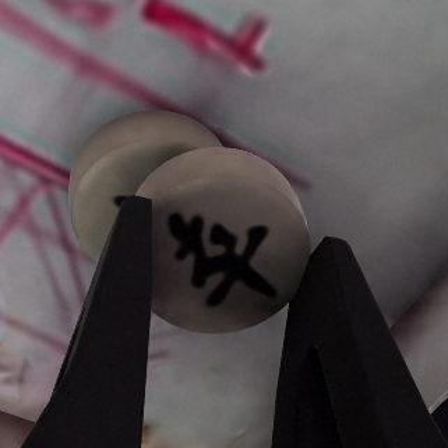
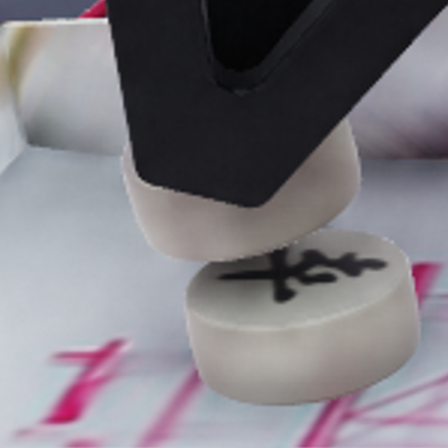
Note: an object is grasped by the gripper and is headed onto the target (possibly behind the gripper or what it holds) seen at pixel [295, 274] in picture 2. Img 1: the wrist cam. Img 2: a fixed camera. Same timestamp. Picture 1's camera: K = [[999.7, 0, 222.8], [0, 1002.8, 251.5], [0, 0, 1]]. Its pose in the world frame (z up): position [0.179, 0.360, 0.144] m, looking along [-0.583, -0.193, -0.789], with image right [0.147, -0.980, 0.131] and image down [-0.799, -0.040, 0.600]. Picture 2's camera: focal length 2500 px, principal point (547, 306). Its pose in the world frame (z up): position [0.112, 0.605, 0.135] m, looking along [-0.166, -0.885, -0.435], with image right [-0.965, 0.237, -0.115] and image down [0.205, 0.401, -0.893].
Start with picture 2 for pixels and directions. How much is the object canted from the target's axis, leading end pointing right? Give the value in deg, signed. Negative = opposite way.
+6
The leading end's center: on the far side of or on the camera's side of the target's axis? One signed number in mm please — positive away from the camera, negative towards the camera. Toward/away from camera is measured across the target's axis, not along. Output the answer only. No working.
+7.8
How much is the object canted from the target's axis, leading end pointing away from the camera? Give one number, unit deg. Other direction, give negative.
+3
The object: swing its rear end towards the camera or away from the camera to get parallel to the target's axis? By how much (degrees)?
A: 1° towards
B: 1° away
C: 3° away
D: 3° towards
C
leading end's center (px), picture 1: (213, 225)
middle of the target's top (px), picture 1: (155, 215)
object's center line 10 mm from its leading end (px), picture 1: (220, 258)
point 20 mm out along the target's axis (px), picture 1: (166, 297)
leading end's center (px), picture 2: (254, 207)
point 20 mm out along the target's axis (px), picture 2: (267, 113)
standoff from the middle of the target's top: 5.9 mm
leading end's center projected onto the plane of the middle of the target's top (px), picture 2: (262, 252)
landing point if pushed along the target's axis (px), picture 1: (208, 203)
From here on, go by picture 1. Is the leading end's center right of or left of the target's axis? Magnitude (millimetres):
right, 8.5 mm
